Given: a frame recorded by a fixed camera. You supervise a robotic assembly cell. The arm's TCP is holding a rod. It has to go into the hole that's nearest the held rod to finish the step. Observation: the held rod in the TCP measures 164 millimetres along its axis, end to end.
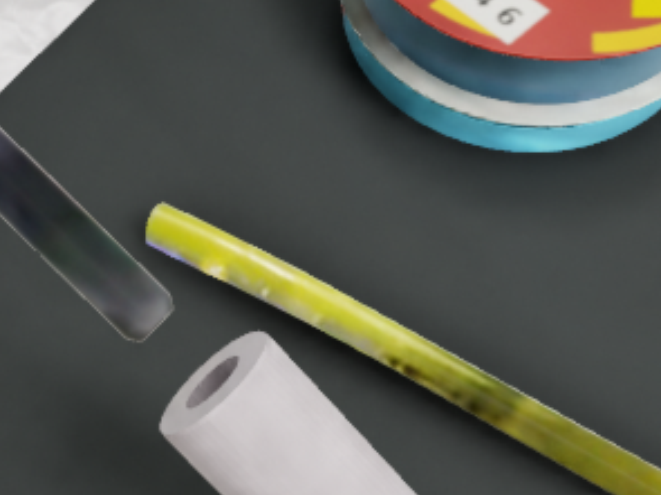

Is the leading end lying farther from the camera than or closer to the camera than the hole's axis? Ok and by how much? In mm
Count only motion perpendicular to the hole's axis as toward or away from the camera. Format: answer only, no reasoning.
0.7 mm closer
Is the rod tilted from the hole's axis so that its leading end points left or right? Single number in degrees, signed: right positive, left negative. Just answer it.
1.9
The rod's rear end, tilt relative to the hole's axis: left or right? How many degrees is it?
1.9° left
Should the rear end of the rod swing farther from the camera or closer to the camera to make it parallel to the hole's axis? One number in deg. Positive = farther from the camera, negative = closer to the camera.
-15.3
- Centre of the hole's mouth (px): (212, 382)
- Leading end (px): (157, 325)
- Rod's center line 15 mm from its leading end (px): (69, 240)
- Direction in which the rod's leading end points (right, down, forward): [0.72, 0.70, 0.03]
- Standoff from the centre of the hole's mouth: 10.3 mm
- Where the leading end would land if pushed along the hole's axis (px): (213, 383)
